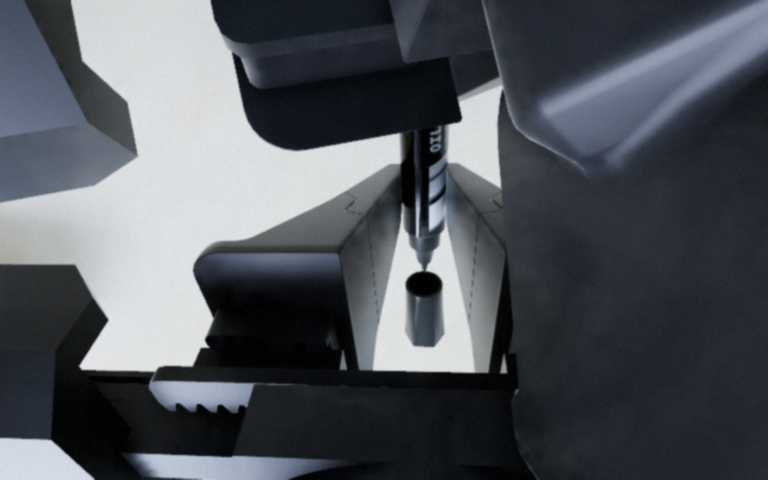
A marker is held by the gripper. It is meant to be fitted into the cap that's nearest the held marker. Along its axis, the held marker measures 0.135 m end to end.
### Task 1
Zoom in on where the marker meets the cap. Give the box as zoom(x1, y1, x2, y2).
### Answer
zoom(360, 200, 490, 330)
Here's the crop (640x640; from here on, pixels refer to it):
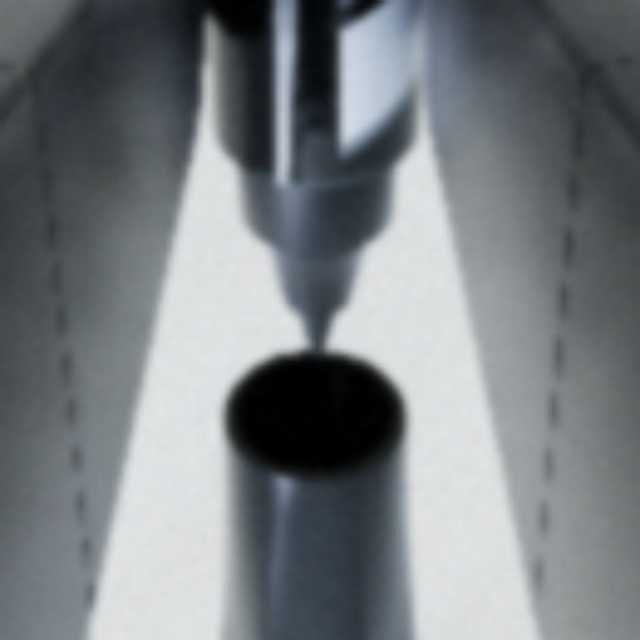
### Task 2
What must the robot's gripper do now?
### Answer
It's lined up and straight, so slide it straight in.
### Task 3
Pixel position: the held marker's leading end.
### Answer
(317, 349)
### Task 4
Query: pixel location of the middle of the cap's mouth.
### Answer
(314, 413)
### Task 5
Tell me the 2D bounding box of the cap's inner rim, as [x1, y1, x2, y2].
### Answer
[236, 358, 393, 471]
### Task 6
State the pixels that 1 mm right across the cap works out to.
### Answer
12.7
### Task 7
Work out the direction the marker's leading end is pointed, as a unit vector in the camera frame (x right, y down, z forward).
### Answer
[0.06, 0.74, 0.67]
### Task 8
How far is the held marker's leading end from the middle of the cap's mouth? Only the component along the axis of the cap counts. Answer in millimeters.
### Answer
8.7 mm
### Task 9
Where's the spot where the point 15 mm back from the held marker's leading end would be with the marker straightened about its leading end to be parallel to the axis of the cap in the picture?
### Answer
(315, 200)
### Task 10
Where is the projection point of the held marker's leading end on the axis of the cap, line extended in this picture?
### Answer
(313, 334)
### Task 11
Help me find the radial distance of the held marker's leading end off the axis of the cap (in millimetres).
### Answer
1.6
